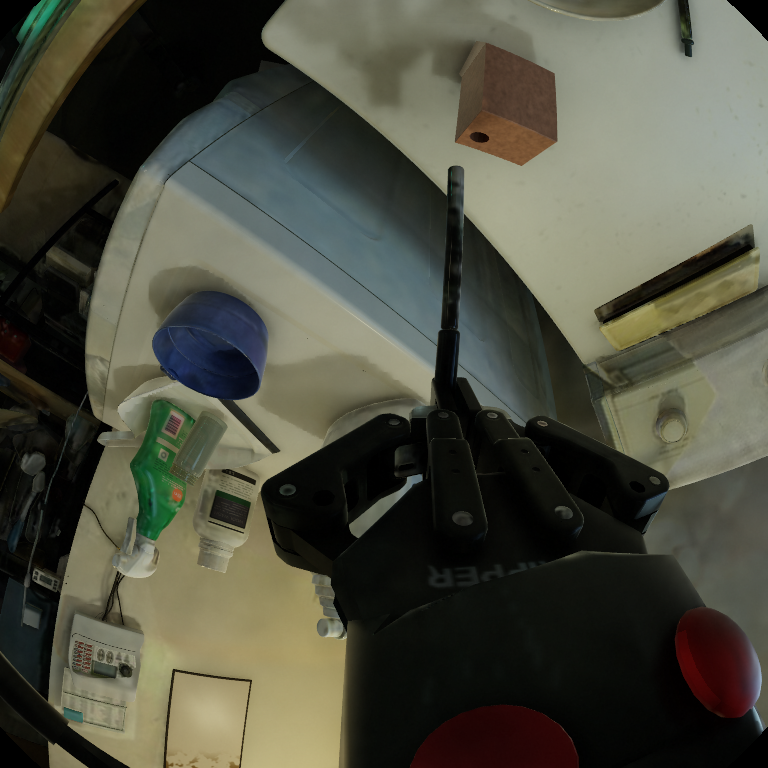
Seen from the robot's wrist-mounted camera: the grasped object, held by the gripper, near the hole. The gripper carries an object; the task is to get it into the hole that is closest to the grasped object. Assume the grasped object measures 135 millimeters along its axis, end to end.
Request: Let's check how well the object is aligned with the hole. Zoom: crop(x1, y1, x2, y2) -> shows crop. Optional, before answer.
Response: crop(370, 50, 550, 230)
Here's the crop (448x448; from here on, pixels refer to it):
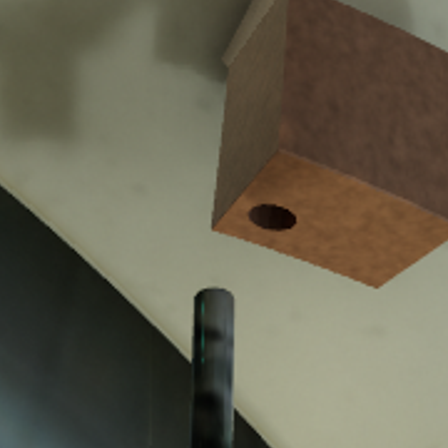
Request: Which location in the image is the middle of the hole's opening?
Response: (272, 217)
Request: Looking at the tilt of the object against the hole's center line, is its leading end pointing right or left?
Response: left
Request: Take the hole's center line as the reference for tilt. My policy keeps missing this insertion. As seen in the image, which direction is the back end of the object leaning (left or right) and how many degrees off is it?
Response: Right, 5 degrees
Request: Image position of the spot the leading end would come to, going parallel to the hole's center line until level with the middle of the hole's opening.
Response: (226, 185)
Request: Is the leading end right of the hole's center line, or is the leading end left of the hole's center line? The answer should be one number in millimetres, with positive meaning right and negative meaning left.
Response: -10.5
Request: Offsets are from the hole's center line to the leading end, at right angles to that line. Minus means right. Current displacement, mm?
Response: 10.5 mm
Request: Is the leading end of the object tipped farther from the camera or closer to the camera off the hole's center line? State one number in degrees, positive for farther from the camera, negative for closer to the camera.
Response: 0
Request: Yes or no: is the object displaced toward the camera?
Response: Yes
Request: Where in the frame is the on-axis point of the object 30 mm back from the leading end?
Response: (212, 425)
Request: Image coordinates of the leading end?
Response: (214, 293)
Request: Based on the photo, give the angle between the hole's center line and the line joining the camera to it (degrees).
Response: 56°
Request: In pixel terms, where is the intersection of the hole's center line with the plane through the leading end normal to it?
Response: (262, 324)
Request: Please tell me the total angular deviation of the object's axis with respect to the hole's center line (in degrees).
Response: 5°
